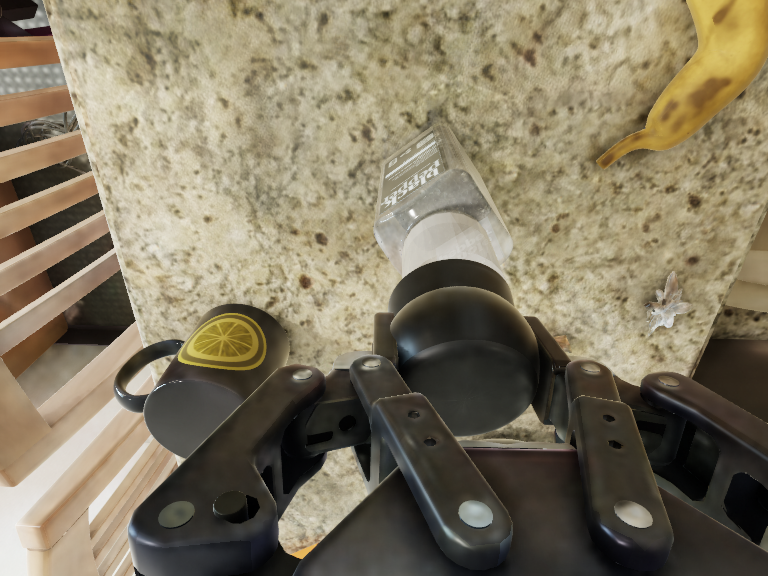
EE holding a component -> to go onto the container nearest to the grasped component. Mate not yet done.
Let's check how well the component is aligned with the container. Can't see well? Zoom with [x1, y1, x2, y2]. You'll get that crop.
[370, 210, 600, 440]
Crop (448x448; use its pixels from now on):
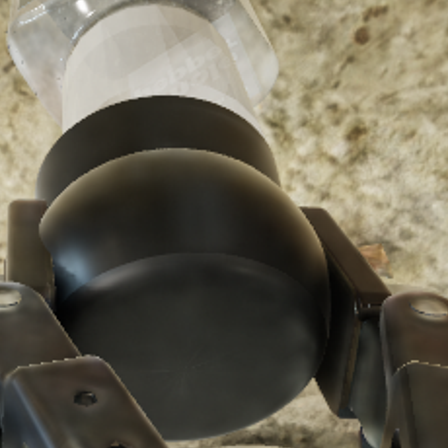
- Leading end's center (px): (155, 192)
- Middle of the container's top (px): (166, 174)
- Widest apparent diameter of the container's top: 209 px
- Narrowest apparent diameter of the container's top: 175 px
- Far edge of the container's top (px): (180, 256)
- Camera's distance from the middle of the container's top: 18.7 cm
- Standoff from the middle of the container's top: 6.1 mm
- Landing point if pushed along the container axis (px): (152, 176)
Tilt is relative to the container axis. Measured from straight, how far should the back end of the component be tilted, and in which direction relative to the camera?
9°, toward the camera
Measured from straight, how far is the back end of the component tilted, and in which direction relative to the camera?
9°, away from the camera
